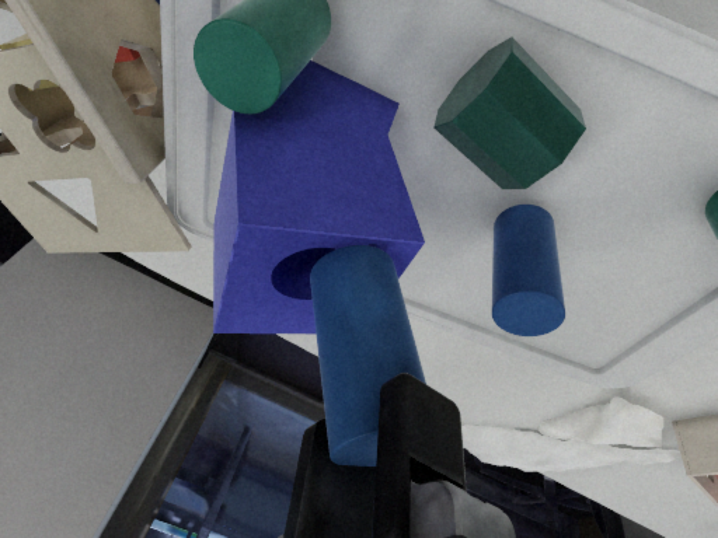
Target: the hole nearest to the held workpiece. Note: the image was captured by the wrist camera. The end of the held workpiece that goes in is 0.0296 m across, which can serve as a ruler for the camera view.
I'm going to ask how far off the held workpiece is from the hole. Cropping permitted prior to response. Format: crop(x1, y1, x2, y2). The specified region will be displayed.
crop(220, 200, 470, 450)
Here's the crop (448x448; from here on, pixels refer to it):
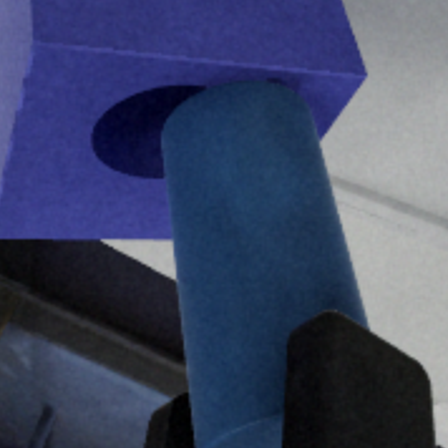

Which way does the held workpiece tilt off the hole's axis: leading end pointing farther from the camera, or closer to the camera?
farther

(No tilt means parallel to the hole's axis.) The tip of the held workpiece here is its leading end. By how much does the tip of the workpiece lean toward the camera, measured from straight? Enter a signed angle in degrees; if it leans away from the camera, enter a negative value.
-3°

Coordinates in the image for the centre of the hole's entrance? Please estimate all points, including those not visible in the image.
(172, 135)

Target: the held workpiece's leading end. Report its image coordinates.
(237, 130)

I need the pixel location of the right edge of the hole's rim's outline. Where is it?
(250, 120)

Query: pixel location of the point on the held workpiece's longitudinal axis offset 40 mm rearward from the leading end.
(274, 322)

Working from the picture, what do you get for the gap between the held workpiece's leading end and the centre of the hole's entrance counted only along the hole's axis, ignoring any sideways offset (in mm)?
2 mm

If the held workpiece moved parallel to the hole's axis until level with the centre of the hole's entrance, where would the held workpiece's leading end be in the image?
(235, 123)

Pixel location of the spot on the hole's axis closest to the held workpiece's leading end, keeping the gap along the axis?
(173, 141)

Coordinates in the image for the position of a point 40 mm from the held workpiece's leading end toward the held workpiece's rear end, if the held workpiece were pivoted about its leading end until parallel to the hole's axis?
(279, 327)
